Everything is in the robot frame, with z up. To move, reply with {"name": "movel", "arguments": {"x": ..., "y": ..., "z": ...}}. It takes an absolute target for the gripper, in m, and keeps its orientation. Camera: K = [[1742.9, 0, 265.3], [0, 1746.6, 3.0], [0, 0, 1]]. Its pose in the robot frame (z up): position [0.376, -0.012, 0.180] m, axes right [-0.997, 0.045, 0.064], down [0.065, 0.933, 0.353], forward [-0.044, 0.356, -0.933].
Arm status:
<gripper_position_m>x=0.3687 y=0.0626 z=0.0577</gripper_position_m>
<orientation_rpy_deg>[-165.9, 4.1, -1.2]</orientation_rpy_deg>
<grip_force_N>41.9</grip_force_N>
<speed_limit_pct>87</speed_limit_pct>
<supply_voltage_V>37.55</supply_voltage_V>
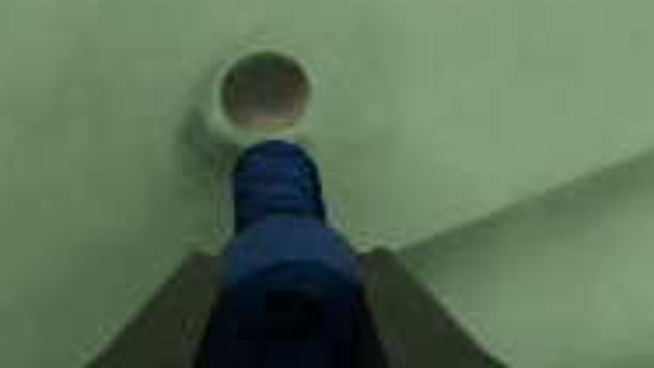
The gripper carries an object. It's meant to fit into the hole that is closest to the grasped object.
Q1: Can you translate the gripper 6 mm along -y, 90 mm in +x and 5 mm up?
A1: {"name": "movel", "arguments": {"x": 0.4587, "y": 0.0566, "z": 0.0627}}
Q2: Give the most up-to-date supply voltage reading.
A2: 37.55 V
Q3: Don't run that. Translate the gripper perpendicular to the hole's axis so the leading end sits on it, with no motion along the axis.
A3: {"name": "movel", "arguments": {"x": 0.3685, "y": 0.0610, "z": 0.0577}}
